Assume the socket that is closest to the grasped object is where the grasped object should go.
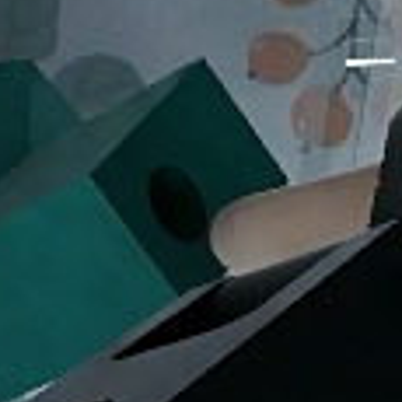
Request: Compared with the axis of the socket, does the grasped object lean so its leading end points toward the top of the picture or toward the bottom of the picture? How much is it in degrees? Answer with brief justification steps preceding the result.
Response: Leading end at (220, 241)
20 mm back along its center line: (322, 217)
If it were straight, that would be at (323, 193)
The difference has a component of 20.4 px toward the bottom of the picture
At about 7.06 px/mm, that's 20.4 / 7.06 = 2.9 mm
Its back end leans asin(2.9 / 20) = 8° that way, so its leading end points toward the top of the picture
Final answer: 8° up
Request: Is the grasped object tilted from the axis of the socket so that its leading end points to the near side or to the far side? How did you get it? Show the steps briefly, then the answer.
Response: If it were straight, the grasped object would be seen about 54° from end-on
It's seen about 47° from end-on
Its back end leans 54 - 47 = 7° to the near side, so its leading end points to the far side
Final answer: Far side
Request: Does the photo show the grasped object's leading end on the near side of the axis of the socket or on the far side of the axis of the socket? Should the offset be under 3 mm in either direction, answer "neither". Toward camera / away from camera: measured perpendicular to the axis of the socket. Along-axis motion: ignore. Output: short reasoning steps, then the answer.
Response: Leading end at (220, 241), socket at (177, 203)
Gap along the axis ≈ 3.4 mm
Pushed straight in, it lands at (204, 249)
Its miss has a component of 3.9 px to the far side
Scale that way ≈ 4.06 px/mm
Offset = 3.9 / 4.06 = 1.0 mm
Final answer: neither
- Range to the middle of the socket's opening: 20.1 cm
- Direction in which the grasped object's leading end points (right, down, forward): [-0.77, 0.24, 0.59]
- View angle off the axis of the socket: 53°
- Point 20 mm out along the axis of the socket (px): (278, 153)
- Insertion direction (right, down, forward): [-0.78, 0.40, 0.48]
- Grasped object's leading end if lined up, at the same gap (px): (194, 195)
